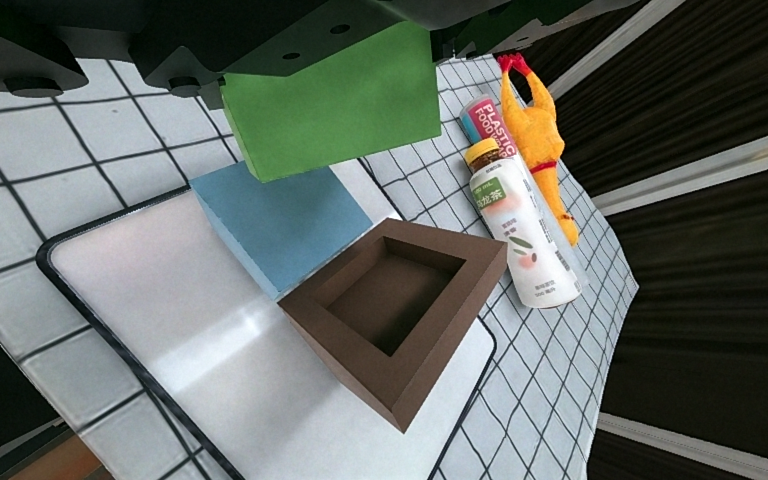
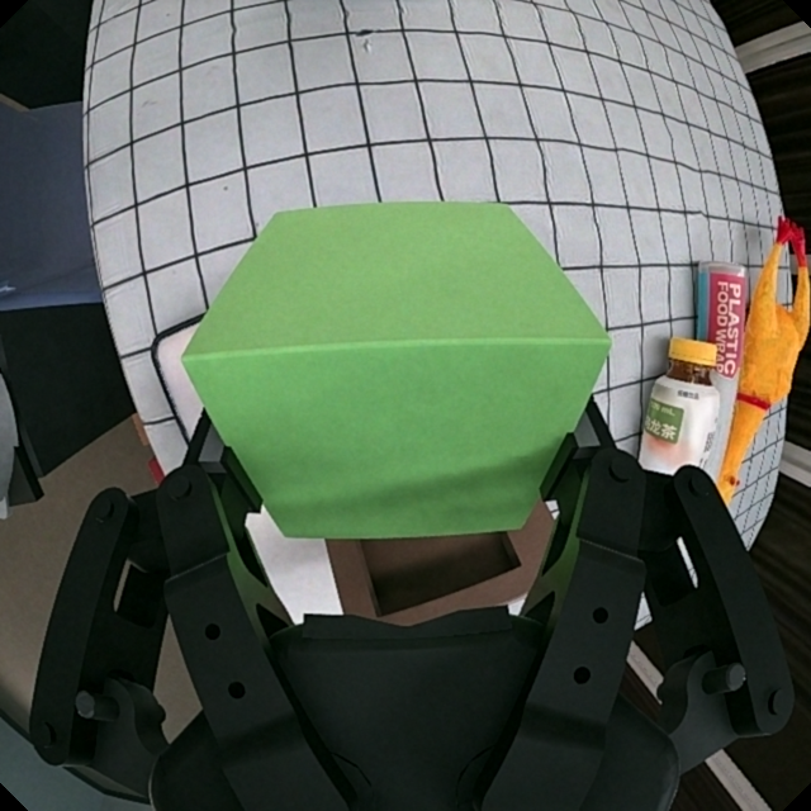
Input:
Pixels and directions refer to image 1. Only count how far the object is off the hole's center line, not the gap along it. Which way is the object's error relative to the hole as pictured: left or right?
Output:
Left
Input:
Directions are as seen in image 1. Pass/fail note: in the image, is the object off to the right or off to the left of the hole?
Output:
Off to the left
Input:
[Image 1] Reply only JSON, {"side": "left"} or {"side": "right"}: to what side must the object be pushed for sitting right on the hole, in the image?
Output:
{"side": "right"}
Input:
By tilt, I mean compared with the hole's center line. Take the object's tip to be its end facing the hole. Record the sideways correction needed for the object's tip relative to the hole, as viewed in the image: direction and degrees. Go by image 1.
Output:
Right, 4°
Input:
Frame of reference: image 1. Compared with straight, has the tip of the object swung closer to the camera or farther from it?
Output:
closer
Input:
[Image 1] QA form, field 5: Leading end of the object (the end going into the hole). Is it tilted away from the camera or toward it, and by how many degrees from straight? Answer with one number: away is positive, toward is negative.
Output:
-7°
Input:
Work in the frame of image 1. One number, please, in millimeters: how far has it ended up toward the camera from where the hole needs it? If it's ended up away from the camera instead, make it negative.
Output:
-2 mm
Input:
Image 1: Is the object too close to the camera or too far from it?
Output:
Too far
